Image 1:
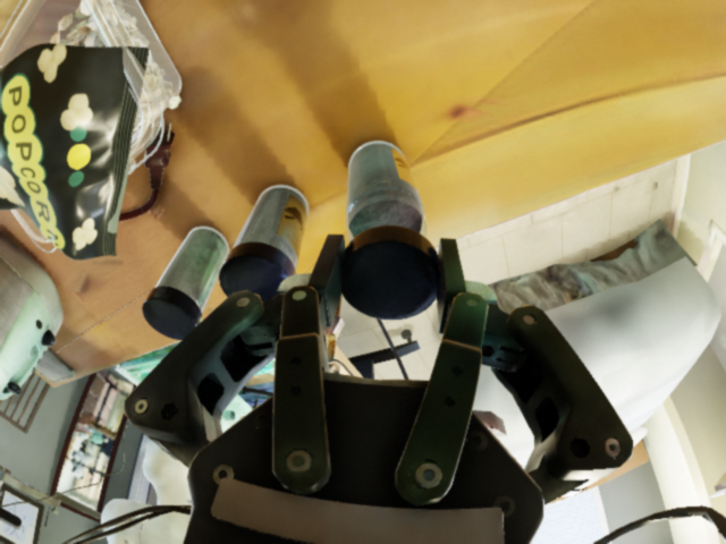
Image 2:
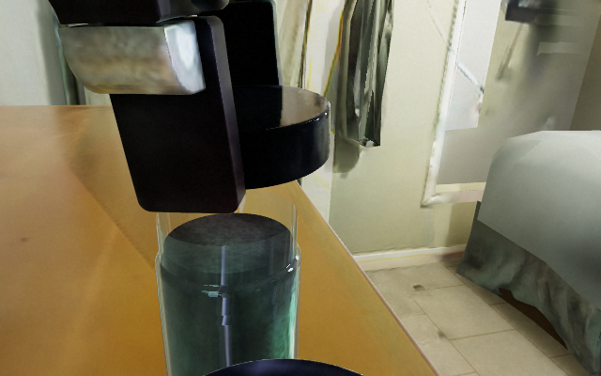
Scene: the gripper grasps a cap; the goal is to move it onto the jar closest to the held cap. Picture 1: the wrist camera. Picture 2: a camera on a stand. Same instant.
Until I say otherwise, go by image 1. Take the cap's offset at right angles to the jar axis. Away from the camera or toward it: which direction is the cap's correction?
Toward the camera.
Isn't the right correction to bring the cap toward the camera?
Yes
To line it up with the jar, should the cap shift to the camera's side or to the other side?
the camera's side
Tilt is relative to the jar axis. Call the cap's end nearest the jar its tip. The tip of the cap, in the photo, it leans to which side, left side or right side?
right
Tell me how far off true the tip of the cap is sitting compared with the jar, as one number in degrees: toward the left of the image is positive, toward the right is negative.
-7°
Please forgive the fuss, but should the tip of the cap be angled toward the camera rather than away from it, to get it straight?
Yes
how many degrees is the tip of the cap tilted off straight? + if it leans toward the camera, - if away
-2°
